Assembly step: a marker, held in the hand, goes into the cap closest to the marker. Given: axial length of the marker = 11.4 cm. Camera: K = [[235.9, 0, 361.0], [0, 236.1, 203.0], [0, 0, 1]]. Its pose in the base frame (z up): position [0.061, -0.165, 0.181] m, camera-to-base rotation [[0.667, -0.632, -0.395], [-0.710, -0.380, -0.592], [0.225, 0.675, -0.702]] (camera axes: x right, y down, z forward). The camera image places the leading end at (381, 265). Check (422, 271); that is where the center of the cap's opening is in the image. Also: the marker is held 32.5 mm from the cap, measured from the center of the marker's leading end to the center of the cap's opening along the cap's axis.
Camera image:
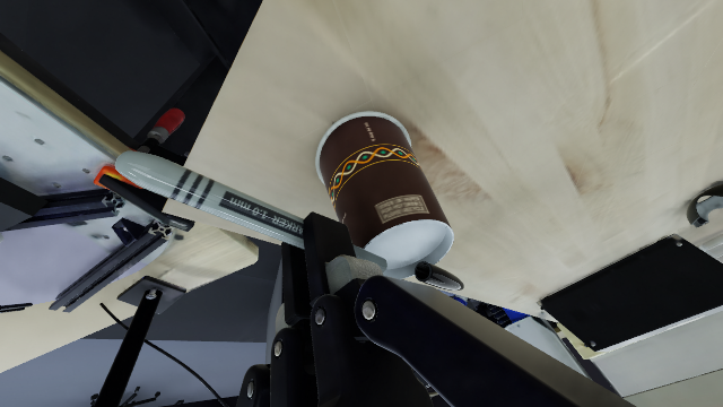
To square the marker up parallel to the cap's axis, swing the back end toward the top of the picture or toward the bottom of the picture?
down

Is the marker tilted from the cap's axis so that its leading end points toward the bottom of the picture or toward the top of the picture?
down

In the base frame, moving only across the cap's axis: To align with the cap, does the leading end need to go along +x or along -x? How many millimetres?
6.8 mm +x

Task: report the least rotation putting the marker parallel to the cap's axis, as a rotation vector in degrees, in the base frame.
[3, 0, 0]

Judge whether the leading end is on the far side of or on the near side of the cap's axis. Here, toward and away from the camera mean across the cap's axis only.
far side

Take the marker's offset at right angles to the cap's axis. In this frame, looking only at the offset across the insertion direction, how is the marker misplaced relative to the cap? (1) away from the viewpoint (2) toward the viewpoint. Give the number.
1

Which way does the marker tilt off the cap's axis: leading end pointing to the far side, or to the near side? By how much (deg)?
2 degrees to the near side

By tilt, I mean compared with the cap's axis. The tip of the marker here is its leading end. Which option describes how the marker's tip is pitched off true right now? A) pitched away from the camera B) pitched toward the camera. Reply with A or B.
B

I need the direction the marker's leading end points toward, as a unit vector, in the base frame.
[0.00, -1.00, 0.06]

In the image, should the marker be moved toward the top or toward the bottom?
Top

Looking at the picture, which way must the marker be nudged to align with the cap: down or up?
Up

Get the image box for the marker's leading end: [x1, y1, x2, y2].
[375, 258, 387, 273]

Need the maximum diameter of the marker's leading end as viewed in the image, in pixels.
16

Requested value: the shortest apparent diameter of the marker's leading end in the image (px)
11

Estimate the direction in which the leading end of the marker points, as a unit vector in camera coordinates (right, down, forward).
[0.72, 0.42, 0.55]

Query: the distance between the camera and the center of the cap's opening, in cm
15.9 cm

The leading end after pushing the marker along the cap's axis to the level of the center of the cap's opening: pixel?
(414, 277)
